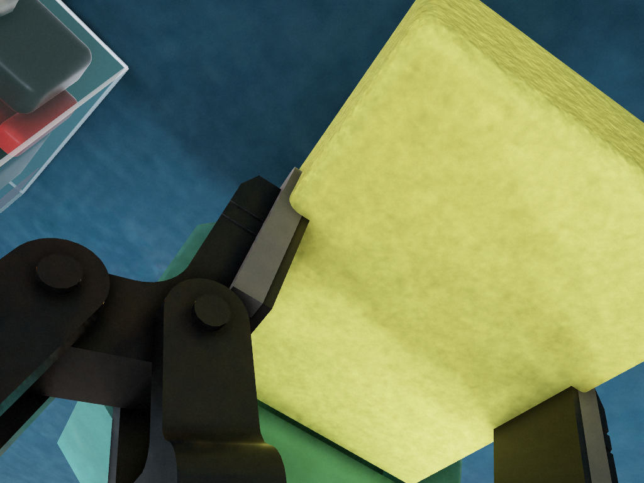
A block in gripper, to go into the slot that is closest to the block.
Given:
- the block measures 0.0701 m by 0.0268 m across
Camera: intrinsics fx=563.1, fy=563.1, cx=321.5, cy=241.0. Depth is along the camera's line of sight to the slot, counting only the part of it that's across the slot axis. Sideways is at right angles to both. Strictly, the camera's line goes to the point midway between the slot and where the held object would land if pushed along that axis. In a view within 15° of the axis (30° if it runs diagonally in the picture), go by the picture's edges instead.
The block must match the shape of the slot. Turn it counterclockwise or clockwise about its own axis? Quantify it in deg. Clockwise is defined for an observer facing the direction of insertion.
0°

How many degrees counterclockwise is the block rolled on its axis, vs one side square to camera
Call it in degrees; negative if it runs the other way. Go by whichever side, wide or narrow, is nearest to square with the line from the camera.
25

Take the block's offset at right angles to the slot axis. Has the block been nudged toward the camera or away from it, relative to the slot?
Toward it

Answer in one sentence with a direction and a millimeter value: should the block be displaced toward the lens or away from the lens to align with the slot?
It should be displaced 2.3 mm away from the lens.

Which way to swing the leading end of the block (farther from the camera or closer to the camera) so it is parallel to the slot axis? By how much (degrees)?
farther, 1°
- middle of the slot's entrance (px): (314, 383)
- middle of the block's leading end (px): (312, 385)
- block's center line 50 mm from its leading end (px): (424, 283)
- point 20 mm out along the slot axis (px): (352, 349)
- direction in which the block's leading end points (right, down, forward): [-0.49, 0.59, 0.64]
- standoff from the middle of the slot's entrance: 1.6 mm
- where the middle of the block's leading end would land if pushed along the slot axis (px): (309, 387)
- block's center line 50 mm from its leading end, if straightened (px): (423, 284)
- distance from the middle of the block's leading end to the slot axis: 2.4 mm
